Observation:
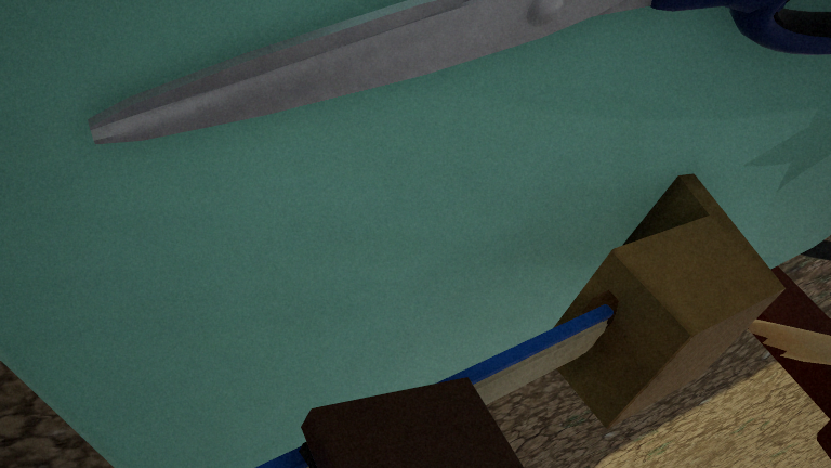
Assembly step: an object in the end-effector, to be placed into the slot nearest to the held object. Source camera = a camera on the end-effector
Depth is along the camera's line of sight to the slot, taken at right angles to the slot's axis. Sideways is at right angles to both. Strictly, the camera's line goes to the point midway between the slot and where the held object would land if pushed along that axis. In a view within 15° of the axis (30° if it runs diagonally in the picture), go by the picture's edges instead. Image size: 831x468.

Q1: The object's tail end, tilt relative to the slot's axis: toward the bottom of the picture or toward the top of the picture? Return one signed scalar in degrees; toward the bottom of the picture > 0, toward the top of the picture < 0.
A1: 1
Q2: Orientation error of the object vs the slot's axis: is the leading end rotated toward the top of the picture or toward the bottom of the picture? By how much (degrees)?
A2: Up, 1°
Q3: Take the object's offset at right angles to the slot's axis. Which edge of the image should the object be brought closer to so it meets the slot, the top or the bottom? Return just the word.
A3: top
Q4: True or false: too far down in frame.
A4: True
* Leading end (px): (597, 326)
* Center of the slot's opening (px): (595, 318)
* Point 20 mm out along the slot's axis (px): (530, 346)
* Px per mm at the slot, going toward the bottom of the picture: 5.1
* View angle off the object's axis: 40°
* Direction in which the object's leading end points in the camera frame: [0.72, -0.21, 0.66]
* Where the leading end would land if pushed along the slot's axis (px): (599, 325)
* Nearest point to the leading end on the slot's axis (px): (593, 319)
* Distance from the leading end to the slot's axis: 2 mm
